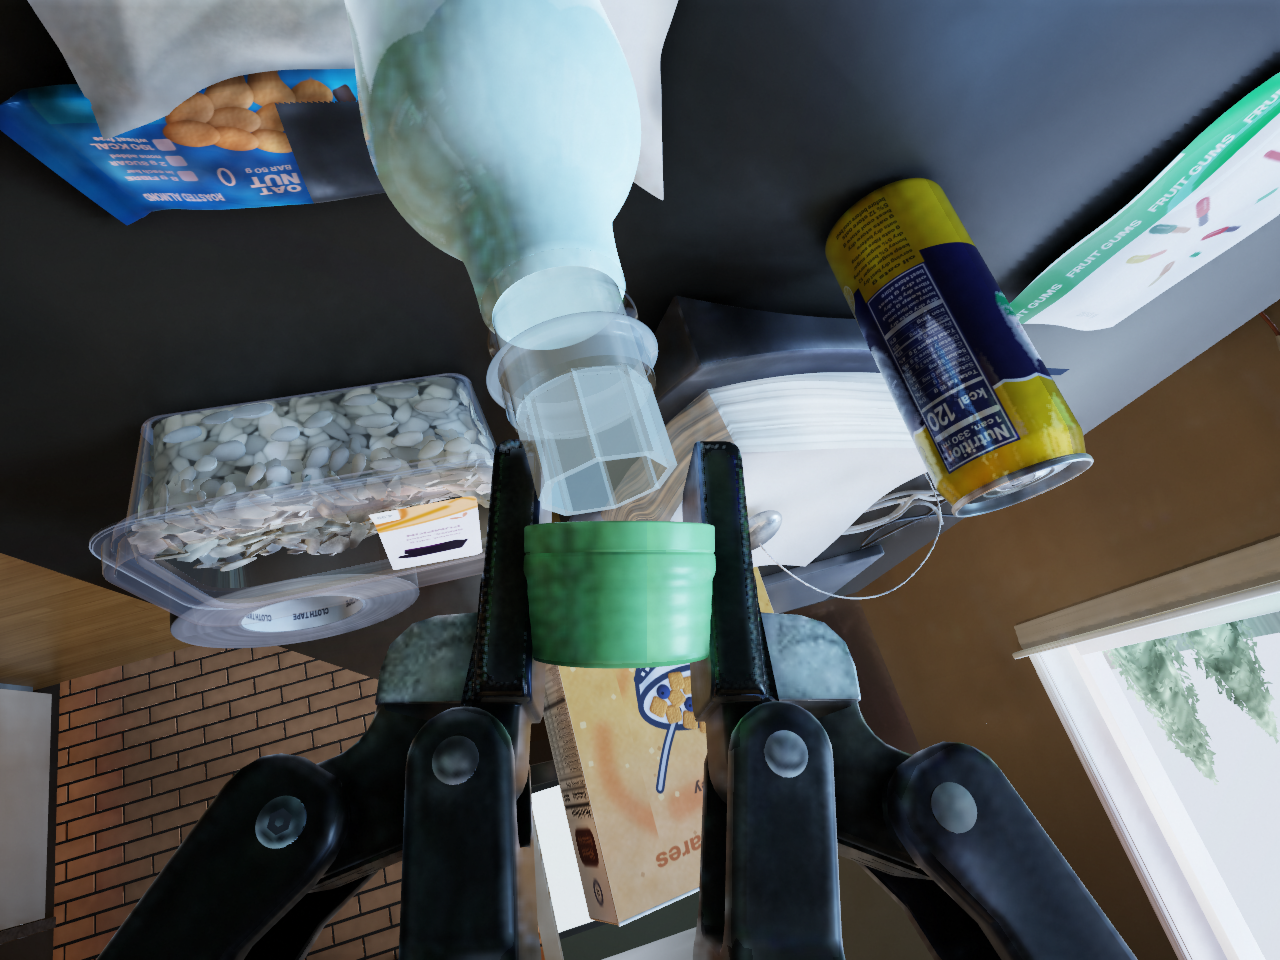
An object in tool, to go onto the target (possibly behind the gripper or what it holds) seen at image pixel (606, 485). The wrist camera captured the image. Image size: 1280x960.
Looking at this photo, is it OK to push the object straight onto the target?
No. Tilt the object's rear end 16° right and 14° closer to the camera, pivoting on its leading end. Then guide it straight on.

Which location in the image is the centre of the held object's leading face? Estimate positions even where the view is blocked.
(619, 526)

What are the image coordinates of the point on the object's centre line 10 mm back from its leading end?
(620, 600)

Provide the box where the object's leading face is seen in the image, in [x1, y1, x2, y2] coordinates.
[524, 520, 714, 531]

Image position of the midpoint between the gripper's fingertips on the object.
(617, 469)

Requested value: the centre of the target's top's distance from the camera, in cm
9.6 cm

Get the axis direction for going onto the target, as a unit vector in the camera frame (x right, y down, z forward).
[-0.27, -0.89, 0.36]

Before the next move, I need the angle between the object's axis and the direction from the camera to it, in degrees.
87

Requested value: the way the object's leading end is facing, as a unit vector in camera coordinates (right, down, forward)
[-0.01, -0.99, 0.13]

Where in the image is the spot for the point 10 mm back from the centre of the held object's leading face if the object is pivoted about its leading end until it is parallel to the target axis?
(639, 596)

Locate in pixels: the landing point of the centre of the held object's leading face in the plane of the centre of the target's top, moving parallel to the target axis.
(607, 483)
